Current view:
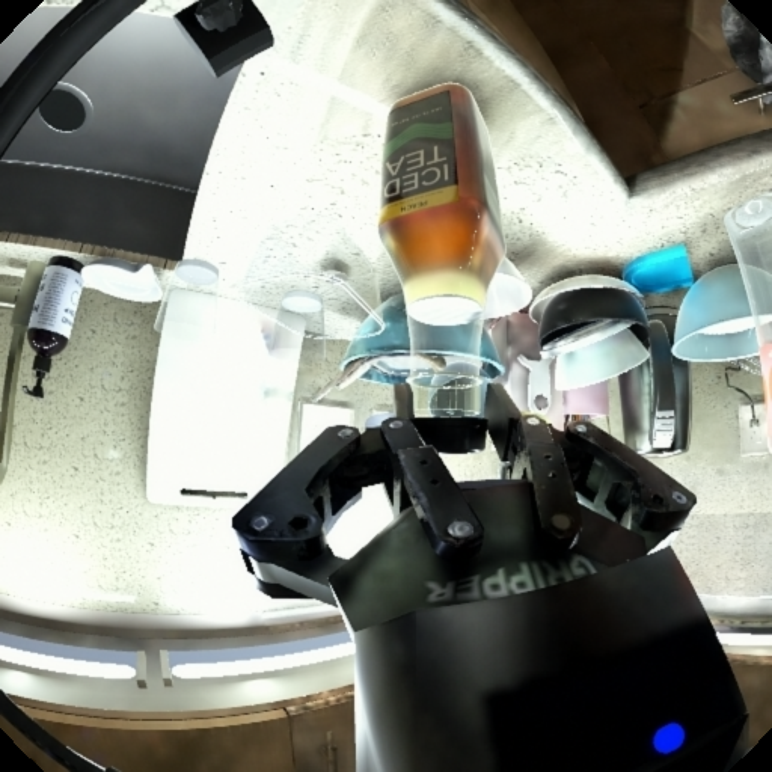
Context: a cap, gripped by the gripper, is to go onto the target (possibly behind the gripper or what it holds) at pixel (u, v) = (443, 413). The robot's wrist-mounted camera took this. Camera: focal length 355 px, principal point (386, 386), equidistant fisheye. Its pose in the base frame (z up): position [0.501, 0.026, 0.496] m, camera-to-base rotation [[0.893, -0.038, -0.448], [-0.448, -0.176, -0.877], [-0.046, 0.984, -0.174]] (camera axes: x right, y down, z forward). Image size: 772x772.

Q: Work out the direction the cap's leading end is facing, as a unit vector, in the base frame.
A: [0.01, 0.05, -1.00]

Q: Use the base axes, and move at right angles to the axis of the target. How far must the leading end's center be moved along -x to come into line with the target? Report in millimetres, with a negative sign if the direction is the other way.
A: 2

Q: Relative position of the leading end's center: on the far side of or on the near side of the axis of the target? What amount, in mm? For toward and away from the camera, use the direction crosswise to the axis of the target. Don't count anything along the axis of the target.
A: Unclear from this view: probably between 17 mm to the near side and 12 mm to the far side. A closer look or another angle would help.

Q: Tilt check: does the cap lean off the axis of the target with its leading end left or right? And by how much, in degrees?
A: 0°

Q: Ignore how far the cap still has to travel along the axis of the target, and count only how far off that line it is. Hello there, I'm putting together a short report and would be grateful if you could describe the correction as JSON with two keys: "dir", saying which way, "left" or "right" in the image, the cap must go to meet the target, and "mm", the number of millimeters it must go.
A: {"dir": "left", "mm": 2}

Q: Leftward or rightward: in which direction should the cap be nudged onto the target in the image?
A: Leftward

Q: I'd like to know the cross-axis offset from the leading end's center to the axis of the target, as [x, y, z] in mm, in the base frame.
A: [-1.7, 0.5, 0.0]

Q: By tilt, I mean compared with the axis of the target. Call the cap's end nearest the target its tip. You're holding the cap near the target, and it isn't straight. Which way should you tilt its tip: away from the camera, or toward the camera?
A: away

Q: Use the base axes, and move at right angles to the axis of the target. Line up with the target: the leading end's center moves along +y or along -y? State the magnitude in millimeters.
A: Can't tell exactly from this view: somewhere between 1 mm -y and 9 mm +y. A closer look or another angle would help.
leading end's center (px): (447, 418)
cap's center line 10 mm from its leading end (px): (446, 439)
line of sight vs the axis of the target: 84°
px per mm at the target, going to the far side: 0.2
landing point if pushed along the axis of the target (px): (447, 413)
